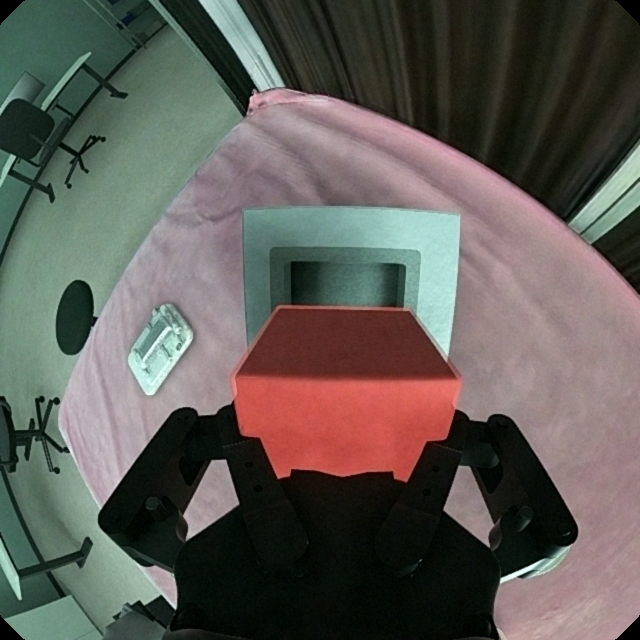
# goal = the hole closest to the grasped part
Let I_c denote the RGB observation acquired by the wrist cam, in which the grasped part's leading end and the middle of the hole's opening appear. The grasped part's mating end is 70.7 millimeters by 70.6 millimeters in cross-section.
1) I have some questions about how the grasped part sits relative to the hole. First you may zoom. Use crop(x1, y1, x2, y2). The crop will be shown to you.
crop(120, 240, 500, 620)
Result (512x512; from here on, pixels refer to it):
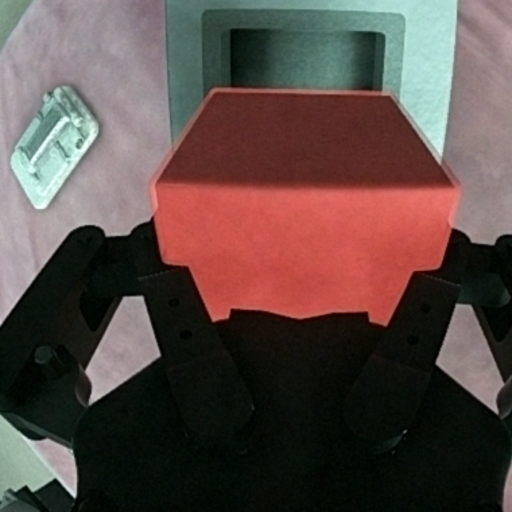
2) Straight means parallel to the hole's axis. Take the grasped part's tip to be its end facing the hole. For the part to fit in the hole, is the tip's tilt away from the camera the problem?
No
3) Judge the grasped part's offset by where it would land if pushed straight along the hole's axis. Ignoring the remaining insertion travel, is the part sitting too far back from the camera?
Yes.
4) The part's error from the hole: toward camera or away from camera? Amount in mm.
Away from camera, 18.7 mm.
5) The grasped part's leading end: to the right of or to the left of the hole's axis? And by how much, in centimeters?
0.00 cm
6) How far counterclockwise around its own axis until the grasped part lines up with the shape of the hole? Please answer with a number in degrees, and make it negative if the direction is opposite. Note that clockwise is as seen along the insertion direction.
0
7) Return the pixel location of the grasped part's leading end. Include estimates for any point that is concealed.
(300, 171)
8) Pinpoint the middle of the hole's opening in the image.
(301, 110)
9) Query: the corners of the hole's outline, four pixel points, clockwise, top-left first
(220, 28), (385, 32), (373, 184), (224, 179)
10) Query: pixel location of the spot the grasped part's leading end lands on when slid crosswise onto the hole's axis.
(301, 127)
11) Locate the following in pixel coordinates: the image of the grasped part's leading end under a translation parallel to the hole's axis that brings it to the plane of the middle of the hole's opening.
(300, 148)
